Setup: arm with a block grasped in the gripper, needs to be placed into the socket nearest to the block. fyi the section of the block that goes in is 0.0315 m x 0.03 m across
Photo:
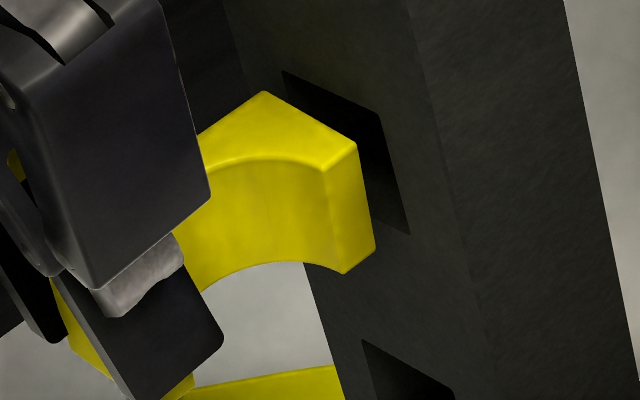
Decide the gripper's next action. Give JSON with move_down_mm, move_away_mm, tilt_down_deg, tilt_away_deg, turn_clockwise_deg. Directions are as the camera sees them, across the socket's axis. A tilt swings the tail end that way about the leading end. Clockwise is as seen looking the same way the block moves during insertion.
{"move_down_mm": 0.2, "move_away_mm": -0.5, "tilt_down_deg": 0, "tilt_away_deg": 1, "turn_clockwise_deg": -6}
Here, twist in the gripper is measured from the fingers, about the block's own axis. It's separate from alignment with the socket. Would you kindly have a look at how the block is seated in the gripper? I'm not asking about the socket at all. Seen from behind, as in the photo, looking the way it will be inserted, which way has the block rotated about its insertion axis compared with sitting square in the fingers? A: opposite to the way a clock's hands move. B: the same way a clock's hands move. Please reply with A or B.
B
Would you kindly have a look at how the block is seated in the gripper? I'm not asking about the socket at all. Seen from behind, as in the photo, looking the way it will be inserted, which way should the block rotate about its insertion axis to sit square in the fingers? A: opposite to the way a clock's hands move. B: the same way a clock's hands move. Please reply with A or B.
A
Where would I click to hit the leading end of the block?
(321, 169)
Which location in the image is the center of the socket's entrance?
(344, 153)
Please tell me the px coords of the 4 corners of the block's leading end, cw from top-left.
(261, 84), (359, 141), (379, 254), (285, 194)
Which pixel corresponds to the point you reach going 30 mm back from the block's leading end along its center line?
(213, 248)
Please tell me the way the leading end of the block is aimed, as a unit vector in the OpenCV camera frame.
[0.73, -0.54, 0.43]
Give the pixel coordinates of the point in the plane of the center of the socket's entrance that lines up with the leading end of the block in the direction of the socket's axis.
(343, 153)
